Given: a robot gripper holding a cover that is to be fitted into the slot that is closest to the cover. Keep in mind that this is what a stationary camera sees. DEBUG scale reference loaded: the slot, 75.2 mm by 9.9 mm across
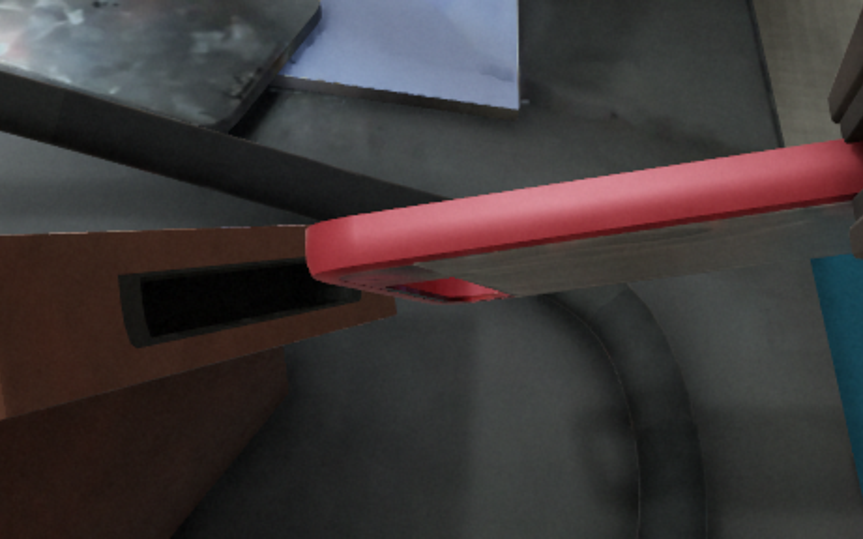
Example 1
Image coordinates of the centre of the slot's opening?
(266, 290)
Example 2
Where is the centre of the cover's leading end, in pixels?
(375, 275)
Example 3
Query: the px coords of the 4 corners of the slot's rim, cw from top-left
(138, 277), (346, 255), (353, 299), (149, 341)
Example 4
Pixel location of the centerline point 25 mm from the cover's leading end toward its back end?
(518, 255)
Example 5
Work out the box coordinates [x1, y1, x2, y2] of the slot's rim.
[138, 255, 353, 341]
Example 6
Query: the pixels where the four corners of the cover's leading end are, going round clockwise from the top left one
(295, 230), (427, 271), (431, 306), (300, 280)
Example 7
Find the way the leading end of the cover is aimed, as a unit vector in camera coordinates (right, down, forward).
[-0.96, 0.13, 0.24]
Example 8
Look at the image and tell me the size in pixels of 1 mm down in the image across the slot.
5.4
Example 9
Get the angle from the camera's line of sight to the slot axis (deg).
60.7
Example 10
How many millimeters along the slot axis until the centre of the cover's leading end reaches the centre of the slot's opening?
26 mm
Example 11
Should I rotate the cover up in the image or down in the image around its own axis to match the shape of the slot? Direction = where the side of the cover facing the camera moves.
Down
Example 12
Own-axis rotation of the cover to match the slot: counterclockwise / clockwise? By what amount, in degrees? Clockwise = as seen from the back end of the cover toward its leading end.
8.0° counterclockwise
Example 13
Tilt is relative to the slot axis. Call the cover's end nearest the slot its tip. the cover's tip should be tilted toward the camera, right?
no
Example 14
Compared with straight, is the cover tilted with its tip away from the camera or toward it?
It's tilted with its tip toward the camera.
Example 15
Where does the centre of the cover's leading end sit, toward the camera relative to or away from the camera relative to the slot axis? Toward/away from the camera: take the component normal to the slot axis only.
Toward
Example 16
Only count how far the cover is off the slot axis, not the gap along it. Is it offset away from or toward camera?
Toward
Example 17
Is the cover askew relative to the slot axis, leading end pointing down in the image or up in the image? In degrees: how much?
1.2° up
